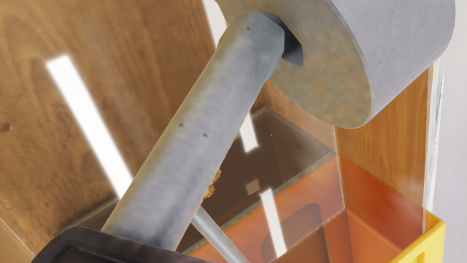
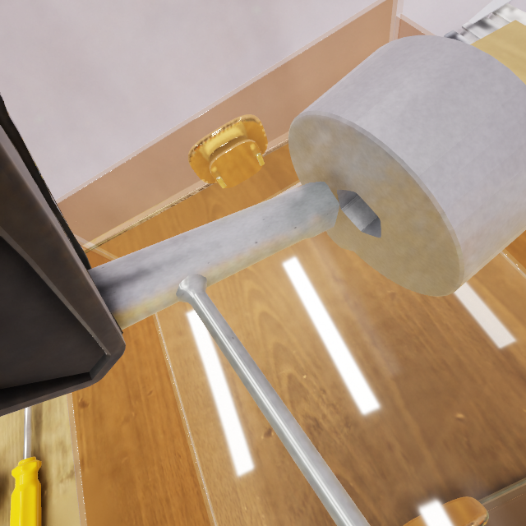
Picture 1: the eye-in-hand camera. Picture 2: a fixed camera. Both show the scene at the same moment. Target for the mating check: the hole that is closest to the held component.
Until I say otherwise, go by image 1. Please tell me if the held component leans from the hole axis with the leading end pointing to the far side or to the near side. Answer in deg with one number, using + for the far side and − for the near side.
23
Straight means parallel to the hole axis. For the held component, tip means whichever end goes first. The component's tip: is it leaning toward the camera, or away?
away
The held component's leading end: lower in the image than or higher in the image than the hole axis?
Higher
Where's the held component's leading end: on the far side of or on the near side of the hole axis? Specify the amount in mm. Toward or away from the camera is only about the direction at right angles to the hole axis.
Near side, 9 mm
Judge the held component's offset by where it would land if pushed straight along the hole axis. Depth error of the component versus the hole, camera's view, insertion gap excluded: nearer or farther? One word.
nearer
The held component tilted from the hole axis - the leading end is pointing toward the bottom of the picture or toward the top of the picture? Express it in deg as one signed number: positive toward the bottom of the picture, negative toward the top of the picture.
-16
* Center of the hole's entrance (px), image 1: (280, 38)
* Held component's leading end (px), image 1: (259, 34)
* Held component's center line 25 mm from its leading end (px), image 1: (219, 101)
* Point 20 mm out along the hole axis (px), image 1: (230, 80)
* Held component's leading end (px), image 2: (320, 204)
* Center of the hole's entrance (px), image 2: (358, 213)
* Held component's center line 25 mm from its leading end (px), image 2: (258, 232)
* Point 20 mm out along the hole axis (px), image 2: (312, 253)
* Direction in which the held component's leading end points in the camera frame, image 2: [0.80, -0.40, 0.44]
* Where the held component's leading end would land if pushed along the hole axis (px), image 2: (338, 189)
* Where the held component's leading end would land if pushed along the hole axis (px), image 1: (279, 17)
